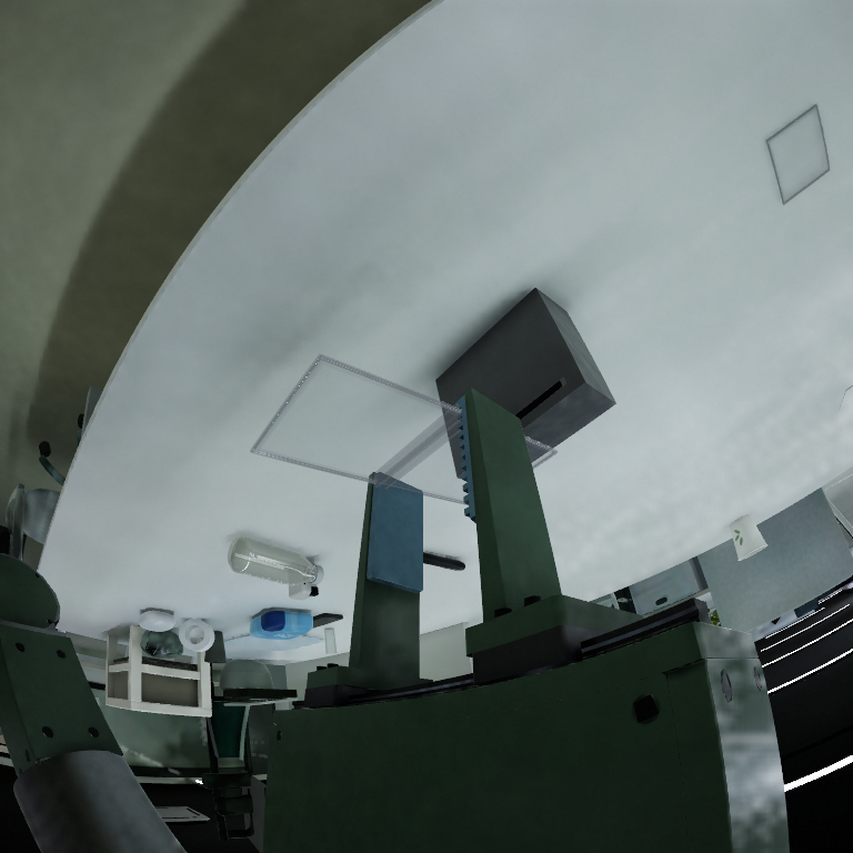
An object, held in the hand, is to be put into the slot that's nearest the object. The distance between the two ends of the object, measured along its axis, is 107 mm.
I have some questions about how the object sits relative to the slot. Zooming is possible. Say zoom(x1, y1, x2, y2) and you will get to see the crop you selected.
zoom(190, 170, 720, 700)
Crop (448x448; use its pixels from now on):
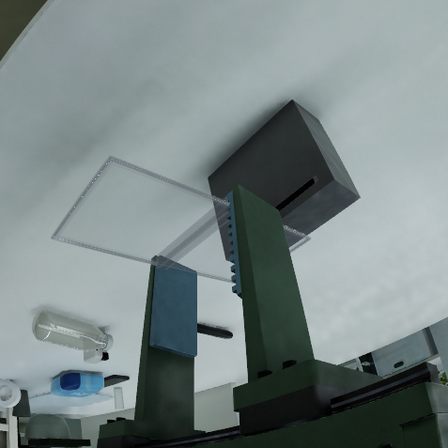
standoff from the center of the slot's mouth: 6 mm
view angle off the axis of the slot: 44.0 degrees
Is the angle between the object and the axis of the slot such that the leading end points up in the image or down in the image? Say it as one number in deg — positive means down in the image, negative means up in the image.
-0.5
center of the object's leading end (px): [273, 263]
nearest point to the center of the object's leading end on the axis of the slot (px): [271, 204]
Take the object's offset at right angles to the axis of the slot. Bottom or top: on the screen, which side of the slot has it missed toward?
bottom
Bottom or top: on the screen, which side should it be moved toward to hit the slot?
top
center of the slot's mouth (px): [278, 207]
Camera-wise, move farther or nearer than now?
Farther
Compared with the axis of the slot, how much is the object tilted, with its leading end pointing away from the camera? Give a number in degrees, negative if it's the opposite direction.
1.5
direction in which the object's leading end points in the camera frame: [0.76, 0.26, 0.60]
